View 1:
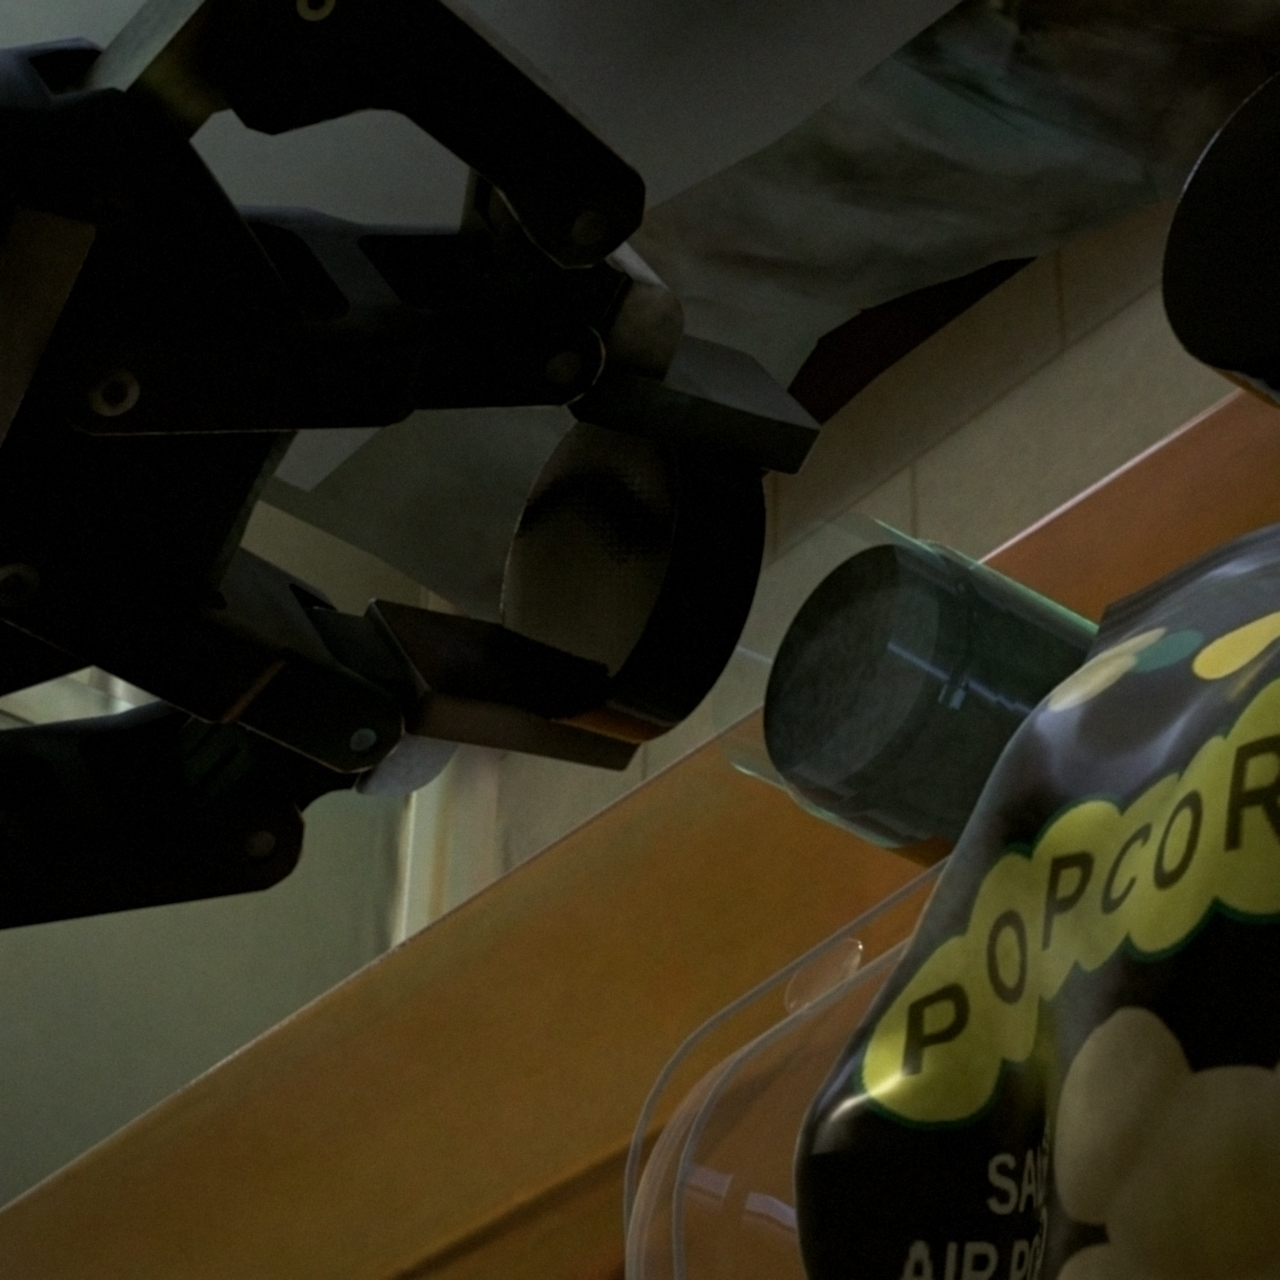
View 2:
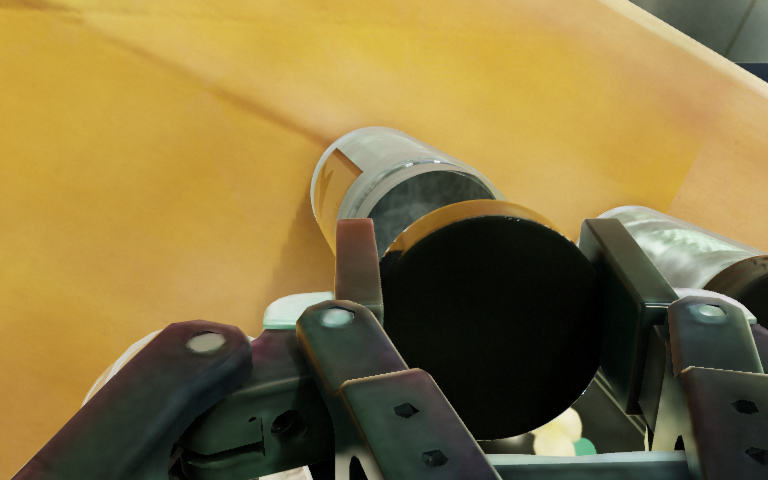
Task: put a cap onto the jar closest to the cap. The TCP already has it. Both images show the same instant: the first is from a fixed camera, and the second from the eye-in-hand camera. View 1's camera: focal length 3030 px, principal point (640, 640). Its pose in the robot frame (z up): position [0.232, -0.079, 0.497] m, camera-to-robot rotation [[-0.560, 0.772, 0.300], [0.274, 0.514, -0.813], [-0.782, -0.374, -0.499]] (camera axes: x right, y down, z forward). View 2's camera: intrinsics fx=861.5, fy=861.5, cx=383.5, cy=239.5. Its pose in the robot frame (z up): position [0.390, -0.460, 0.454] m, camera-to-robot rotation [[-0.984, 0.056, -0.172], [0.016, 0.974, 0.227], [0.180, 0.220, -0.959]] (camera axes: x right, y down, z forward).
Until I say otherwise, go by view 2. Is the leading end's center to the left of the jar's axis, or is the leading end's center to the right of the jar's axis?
Right
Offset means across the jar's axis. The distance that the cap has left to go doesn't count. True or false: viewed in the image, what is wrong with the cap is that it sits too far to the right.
True
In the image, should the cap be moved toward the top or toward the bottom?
Top
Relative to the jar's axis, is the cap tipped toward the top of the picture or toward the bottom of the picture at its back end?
Down
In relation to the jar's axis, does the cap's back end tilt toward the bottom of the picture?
Yes
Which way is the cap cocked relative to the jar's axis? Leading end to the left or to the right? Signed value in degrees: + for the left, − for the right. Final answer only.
-8
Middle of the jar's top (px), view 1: (848, 664)
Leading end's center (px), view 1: (669, 579)
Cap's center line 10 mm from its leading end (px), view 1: (605, 560)
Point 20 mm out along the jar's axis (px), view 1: (738, 610)
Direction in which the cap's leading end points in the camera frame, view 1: [0.83, 0.24, 0.50]
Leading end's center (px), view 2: (479, 308)
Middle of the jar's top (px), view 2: (433, 247)
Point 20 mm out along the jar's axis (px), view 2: (455, 269)
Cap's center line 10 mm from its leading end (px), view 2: (487, 327)
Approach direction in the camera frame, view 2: [-0.18, -0.22, 0.96]
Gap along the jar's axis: 34.4 mm
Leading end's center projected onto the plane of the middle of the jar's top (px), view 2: (437, 265)
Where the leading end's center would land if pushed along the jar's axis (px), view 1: (863, 675)
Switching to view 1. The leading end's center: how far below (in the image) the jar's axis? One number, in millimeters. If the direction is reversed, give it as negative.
0.4
